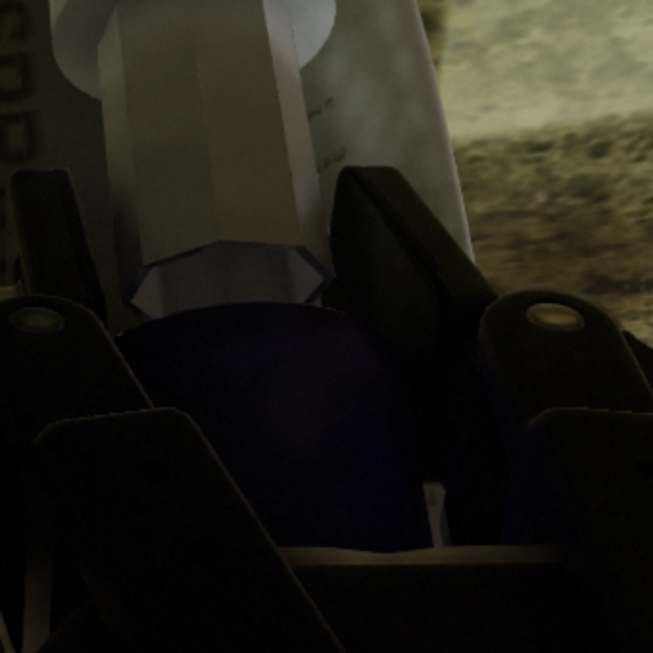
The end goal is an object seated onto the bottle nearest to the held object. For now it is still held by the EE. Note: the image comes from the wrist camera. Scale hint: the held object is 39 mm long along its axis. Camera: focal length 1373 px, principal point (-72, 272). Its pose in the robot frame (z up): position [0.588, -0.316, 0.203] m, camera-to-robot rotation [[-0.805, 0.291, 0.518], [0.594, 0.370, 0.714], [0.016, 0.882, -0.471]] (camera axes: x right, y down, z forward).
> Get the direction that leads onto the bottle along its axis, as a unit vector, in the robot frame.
[0.00, 0.00, -1.00]
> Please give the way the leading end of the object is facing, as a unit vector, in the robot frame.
[0.03, 0.07, -1.00]
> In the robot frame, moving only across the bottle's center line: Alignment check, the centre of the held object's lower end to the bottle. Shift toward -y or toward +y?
-y
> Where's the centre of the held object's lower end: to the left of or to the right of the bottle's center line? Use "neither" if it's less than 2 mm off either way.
neither
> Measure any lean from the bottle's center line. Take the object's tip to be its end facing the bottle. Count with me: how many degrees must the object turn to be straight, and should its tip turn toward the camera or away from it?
5 degrees, toward the camera.
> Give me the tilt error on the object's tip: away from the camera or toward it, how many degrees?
Away from the camera, 5°
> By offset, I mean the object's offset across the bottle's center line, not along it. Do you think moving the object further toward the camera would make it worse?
No
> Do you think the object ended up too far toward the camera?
No
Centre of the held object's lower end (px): (232, 381)
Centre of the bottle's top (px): (225, 290)
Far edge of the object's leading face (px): (241, 447)
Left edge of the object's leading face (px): (74, 398)
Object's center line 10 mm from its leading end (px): (243, 464)
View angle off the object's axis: 63°
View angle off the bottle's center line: 64°
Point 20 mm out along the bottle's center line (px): (248, 458)
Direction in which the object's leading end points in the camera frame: [0.00, -0.84, 0.54]
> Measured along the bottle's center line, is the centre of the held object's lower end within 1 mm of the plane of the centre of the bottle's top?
No
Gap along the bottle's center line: 0.0102 m
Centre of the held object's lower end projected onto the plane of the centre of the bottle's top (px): (221, 298)
